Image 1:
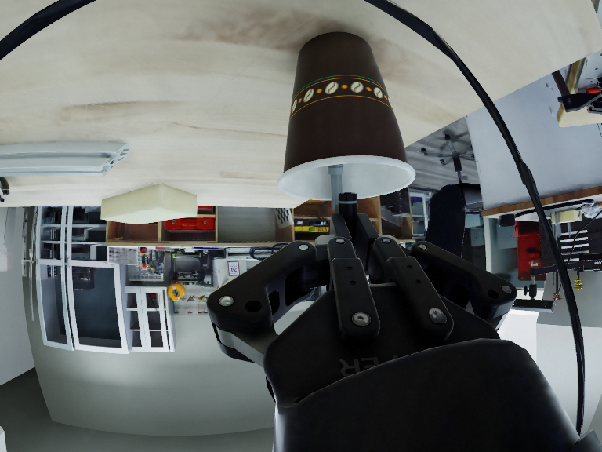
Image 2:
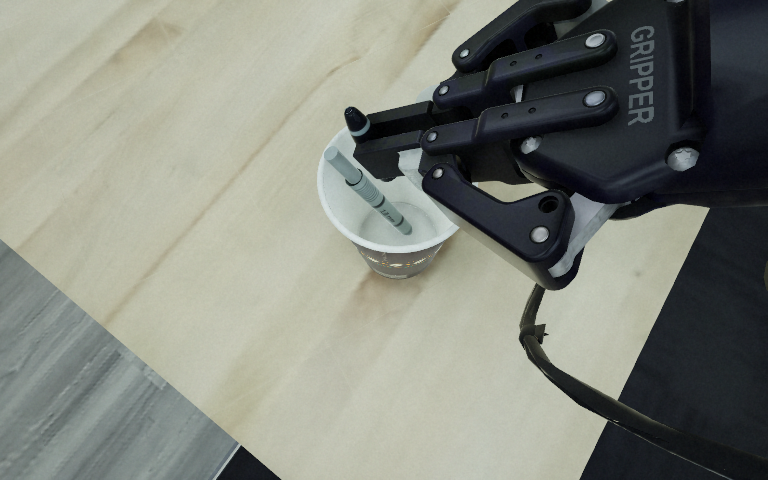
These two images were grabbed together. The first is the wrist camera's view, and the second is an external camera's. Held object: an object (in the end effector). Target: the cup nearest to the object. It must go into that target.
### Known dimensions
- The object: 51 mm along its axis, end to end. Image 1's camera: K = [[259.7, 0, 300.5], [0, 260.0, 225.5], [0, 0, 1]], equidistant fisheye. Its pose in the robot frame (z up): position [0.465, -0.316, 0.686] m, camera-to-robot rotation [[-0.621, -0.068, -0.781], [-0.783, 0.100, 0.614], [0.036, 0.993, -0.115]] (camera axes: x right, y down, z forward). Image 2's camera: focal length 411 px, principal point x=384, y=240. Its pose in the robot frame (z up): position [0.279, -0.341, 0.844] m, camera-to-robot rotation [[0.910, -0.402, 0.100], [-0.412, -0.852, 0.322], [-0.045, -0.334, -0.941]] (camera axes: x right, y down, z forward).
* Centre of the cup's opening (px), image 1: x=346, y=185
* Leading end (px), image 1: x=347, y=193
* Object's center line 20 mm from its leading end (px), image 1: x=347, y=223
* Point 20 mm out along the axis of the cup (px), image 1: x=348, y=216
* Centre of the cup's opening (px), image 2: x=396, y=175
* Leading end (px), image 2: x=388, y=172
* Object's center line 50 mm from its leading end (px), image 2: x=350, y=111
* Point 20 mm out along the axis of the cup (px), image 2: x=396, y=156
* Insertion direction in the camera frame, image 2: [0.04, 0.33, 0.94]
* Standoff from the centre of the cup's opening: 3.8 mm
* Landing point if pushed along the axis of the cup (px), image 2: x=388, y=175
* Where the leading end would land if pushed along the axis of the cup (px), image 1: x=347, y=187
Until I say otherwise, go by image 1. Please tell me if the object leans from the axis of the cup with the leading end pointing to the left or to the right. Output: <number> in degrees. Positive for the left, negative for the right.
-3
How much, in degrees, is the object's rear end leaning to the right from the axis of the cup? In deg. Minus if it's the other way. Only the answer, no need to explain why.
-3
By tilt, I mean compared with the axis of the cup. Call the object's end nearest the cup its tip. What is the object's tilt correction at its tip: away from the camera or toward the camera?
The tip needs 18° away from the camera.
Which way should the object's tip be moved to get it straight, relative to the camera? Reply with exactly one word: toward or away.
away
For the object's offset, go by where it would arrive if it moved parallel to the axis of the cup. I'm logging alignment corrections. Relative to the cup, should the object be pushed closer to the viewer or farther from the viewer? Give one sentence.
It should be pushed closer to the viewer.
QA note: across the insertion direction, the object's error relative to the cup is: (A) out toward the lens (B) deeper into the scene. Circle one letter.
B
